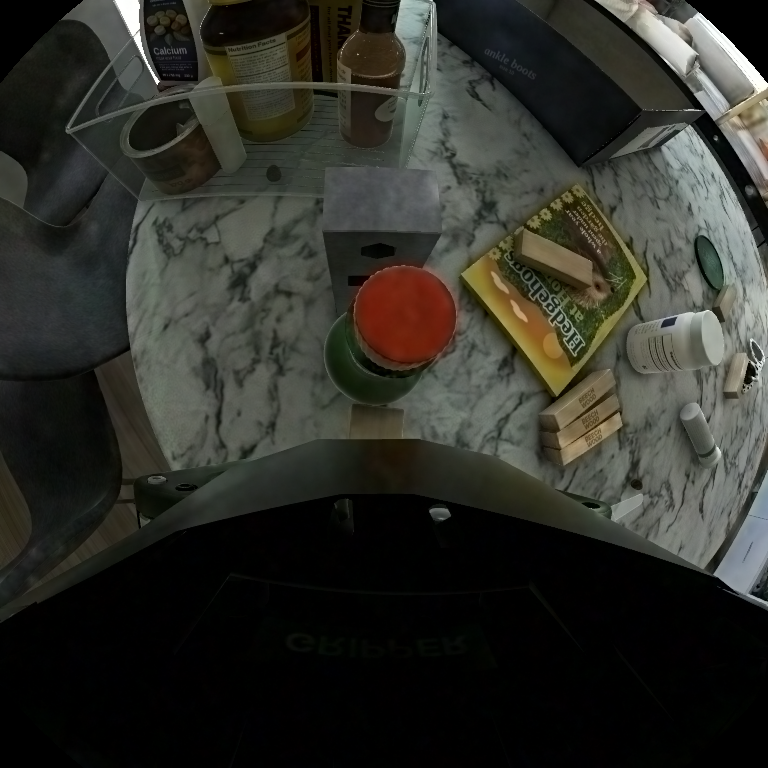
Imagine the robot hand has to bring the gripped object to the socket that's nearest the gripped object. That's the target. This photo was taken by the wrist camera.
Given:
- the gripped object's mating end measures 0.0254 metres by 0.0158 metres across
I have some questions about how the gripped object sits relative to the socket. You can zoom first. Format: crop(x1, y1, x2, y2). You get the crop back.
crop(310, 250, 540, 480)
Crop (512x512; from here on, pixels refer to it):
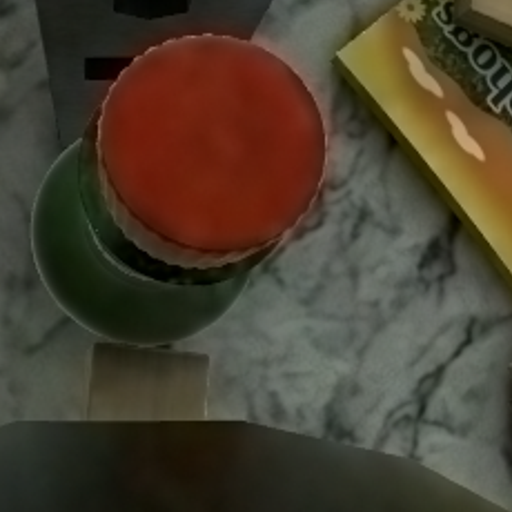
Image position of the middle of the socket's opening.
(139, 68)
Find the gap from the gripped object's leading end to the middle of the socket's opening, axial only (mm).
65.3 mm
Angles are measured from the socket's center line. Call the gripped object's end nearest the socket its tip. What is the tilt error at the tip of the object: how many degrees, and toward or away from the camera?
10° away from the camera
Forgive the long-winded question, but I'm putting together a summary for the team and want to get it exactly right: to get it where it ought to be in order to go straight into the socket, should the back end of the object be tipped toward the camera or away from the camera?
Away
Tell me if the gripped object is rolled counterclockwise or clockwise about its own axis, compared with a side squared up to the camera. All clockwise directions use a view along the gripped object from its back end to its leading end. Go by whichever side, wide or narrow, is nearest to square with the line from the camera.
clockwise
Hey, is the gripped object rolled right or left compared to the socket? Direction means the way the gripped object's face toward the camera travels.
right
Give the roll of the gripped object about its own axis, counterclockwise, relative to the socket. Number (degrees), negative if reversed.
-7
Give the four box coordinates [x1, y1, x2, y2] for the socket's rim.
[83, 57, 199, 80]
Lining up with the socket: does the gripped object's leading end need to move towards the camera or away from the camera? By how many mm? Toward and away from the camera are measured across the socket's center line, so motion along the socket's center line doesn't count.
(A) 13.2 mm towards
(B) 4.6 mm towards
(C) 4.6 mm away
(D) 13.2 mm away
C
